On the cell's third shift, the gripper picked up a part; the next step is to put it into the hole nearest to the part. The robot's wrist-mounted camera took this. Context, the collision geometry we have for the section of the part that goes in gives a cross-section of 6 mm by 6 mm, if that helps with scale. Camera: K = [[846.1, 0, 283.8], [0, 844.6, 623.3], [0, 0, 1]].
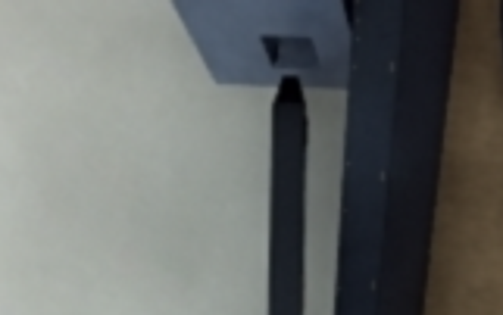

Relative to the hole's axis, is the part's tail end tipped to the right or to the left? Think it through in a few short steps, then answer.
Leading end at [290, 79]
30 mm back along its center line: [287, 248]
If it were straight, that would be at [261, 251]
The difference has a component of 24.7 px to the right
At about 5.64 px/mm, that's 24.7 / 5.64 = 4.4 mm
Its tail end leans asin(4.4 / 30) = 8° that way, so its leading end points to the left
Answer: right
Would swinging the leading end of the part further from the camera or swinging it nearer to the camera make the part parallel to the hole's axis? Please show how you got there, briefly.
If it were straight, the part would be seen about 62° from end-on
It's seen about 56° from end-on
Its tail end leans 62 - 56 = 6° nearer to the camera, so its leading end points further from the camera
Answer: nearer
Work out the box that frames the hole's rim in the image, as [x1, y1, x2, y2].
[259, 35, 322, 70]
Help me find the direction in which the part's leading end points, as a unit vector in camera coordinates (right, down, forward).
[0.02, -1.00, 0.01]
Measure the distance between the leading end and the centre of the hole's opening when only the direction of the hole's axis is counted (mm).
3.0
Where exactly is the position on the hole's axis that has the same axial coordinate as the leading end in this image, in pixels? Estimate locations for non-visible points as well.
[288, 70]
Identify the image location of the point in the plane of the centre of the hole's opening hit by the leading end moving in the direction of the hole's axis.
[293, 62]
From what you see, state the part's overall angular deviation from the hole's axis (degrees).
10
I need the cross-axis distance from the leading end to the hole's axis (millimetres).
2.6
